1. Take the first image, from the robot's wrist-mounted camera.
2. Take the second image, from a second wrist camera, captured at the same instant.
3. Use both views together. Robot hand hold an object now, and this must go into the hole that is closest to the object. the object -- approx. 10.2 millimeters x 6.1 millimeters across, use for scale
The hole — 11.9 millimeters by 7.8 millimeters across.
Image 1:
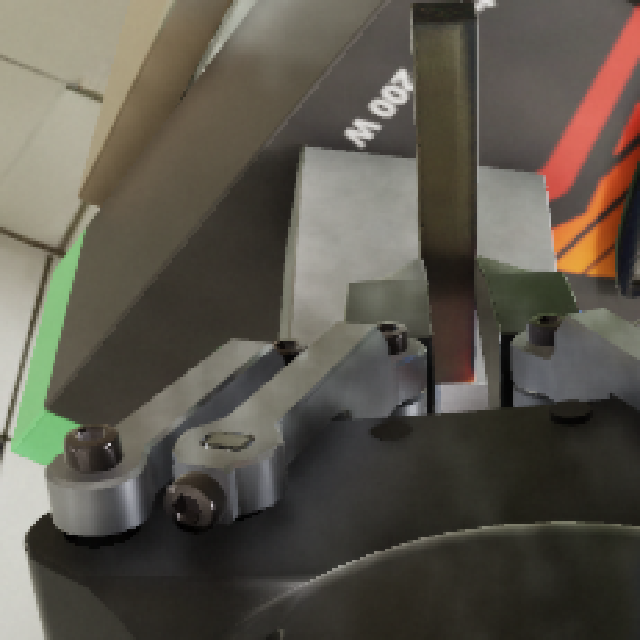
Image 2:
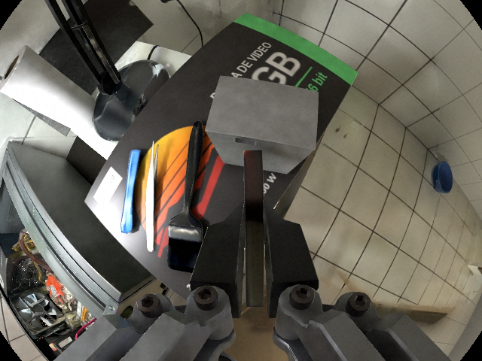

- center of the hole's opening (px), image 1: x=469, y=399
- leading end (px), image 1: x=449, y=373
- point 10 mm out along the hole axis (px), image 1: x=480, y=368
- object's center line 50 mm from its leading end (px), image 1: x=446, y=190
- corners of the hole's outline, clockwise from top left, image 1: x=439, y=381, x=497, y=386, x=499, y=417, x=440, y=412
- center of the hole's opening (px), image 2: x=245, y=141
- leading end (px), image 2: x=252, y=151
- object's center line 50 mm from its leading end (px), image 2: x=254, y=243
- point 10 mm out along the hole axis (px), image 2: x=242, y=159
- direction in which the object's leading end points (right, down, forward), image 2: [-0.01, -0.99, 0.13]
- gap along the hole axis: 4 mm
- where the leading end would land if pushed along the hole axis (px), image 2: x=253, y=144
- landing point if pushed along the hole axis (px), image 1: x=445, y=385
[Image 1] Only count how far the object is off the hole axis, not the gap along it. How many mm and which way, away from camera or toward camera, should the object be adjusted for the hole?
2 mm toward the camera.
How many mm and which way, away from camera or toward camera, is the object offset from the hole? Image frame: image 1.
2 mm away from the camera.
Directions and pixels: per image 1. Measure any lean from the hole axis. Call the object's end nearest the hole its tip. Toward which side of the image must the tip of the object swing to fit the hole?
Left
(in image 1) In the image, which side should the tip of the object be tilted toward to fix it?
Left
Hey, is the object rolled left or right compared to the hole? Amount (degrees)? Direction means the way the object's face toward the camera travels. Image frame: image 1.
right, 1°
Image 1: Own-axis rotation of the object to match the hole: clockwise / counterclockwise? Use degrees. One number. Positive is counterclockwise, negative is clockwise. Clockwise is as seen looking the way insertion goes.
-1
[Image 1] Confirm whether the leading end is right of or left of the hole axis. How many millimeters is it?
left, 5 mm
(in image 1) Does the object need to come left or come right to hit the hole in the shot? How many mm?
Right, 5 mm
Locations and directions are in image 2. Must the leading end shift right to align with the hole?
no
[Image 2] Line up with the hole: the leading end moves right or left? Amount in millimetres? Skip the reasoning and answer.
left, 5 mm
